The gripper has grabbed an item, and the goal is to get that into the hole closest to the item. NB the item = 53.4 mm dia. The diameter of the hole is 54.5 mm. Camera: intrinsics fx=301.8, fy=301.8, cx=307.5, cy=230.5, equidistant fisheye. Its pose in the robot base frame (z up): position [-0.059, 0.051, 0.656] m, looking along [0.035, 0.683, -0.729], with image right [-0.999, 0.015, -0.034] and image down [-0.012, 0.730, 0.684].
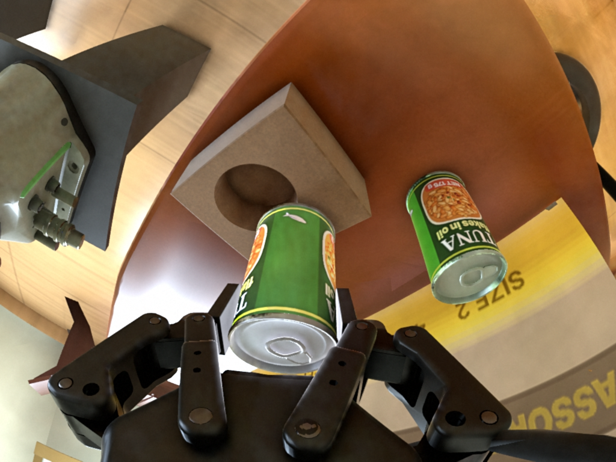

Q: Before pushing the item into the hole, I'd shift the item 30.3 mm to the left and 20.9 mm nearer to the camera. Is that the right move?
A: No. Swing the item's back end 6° further from the camera, pivoting on its leading end. Then make that move, and guide it straight in.

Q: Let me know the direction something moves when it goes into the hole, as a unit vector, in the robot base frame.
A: [0.00, 0.00, -1.00]

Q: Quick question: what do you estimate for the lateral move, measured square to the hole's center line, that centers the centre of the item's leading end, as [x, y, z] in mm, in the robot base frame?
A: [25.2, -26.9, 0.0]

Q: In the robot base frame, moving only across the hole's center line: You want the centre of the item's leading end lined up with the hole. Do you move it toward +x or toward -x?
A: +x
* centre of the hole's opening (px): x=255, y=200
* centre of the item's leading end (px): x=295, y=235
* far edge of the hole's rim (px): x=251, y=230
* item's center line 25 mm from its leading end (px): x=292, y=260
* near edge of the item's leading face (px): x=303, y=203
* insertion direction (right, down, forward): [0.03, -0.68, 0.73]
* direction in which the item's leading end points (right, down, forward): [0.04, -0.61, 0.79]
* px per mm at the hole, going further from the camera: 1.2
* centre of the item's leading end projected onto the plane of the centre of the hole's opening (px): x=296, y=231
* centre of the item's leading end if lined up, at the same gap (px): x=254, y=204
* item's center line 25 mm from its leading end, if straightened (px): x=293, y=263
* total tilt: 6°
